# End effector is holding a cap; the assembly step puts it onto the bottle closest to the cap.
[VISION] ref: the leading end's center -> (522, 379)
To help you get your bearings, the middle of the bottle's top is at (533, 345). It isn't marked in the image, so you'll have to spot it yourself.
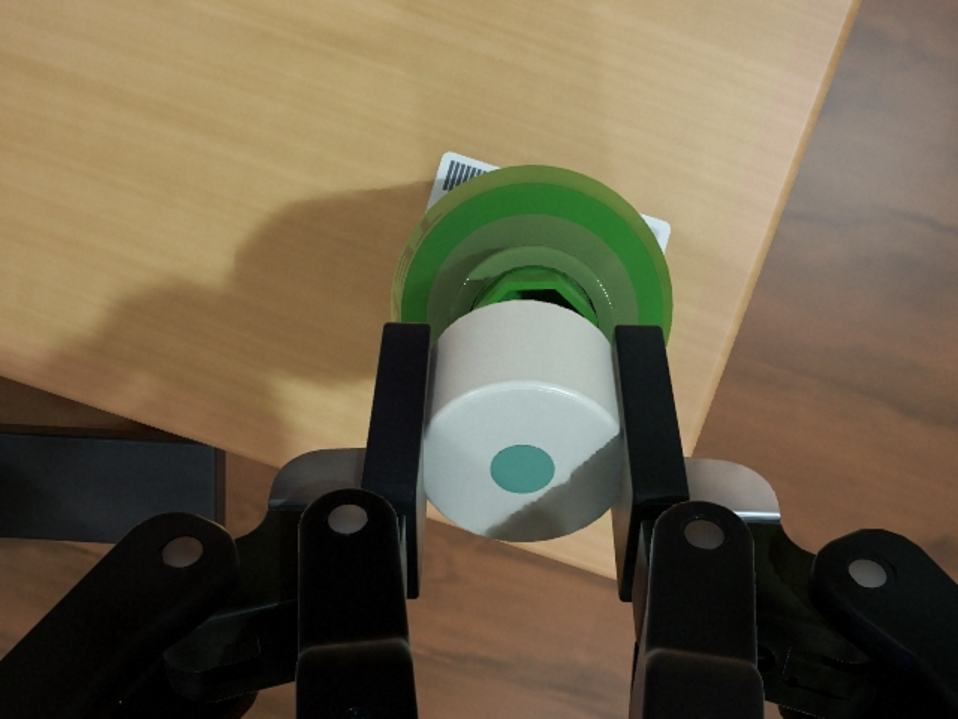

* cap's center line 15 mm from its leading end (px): (522, 443)
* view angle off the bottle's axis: 9°
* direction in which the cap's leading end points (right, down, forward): [0.03, -0.59, 0.80]
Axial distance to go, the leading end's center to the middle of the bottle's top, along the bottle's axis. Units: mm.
Can't tell exactly when looking along the axis: about 28 to 50 mm. A side view would settle it.
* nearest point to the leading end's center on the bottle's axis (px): (535, 376)
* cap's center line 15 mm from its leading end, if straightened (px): (522, 398)
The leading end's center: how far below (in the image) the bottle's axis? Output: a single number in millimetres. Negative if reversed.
0
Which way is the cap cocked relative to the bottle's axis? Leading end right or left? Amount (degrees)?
0°
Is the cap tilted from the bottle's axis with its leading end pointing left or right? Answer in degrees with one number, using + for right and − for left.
0
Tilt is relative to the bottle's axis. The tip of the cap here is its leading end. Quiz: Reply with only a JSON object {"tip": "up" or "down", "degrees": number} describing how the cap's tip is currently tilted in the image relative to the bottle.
{"tip": "up", "degrees": 27}
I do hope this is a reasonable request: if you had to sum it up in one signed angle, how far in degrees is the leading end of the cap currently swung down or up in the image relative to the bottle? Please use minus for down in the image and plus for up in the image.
+27°
